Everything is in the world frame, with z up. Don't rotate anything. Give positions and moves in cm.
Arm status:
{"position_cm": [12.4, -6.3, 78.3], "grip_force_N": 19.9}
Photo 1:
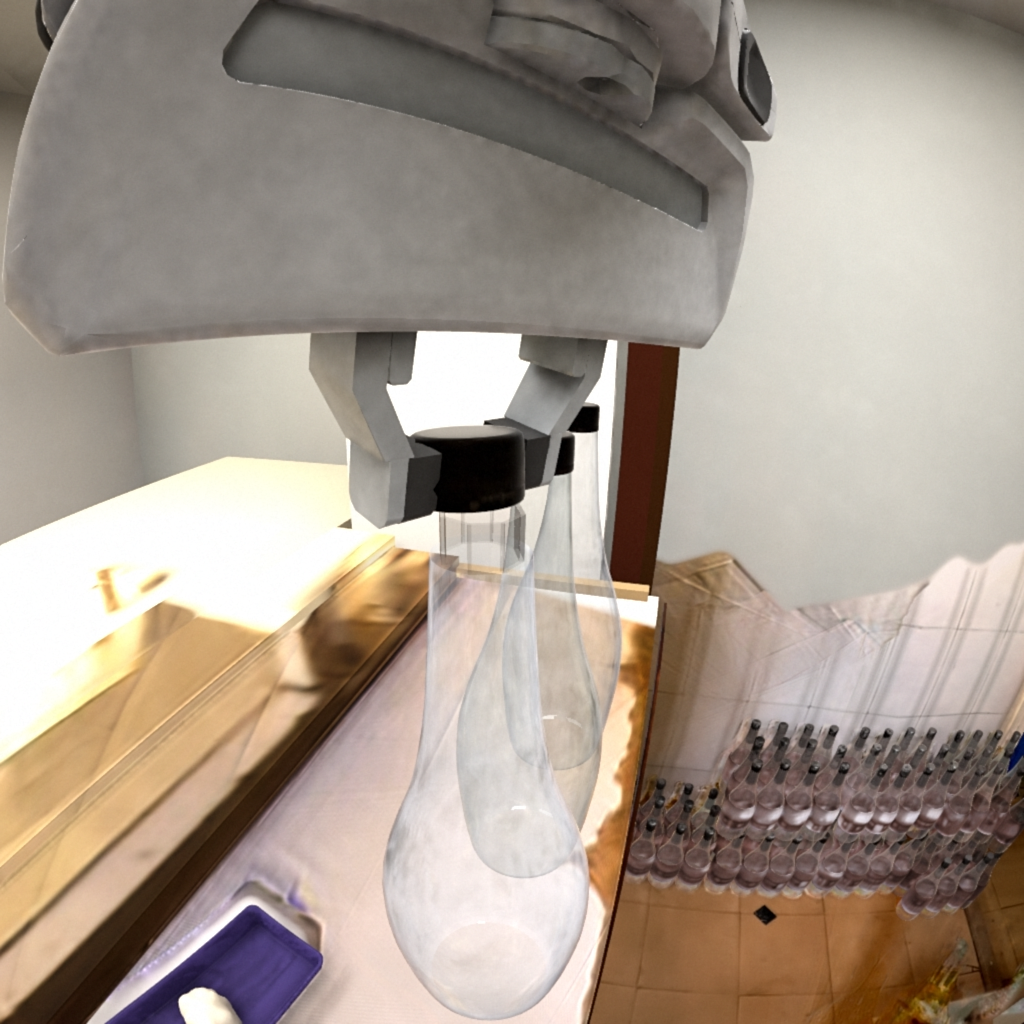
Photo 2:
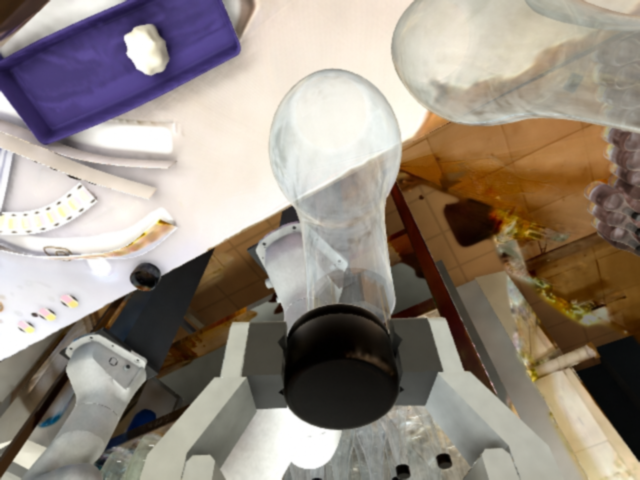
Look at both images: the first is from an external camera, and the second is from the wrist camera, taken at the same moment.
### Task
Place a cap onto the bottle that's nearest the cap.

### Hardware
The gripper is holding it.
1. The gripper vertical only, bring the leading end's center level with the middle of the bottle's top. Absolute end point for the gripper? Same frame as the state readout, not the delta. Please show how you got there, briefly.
Now at [12.4, -6.3, 78.3]
Move by [0.0, 0.0, -0.5]
x: 12.4 + 0.0 = 12.4
y: -6.3 + 0.0 = -6.3
z: 78.3 - 0.5 = 77.8
Answer: [12.4, -6.3, 77.8]
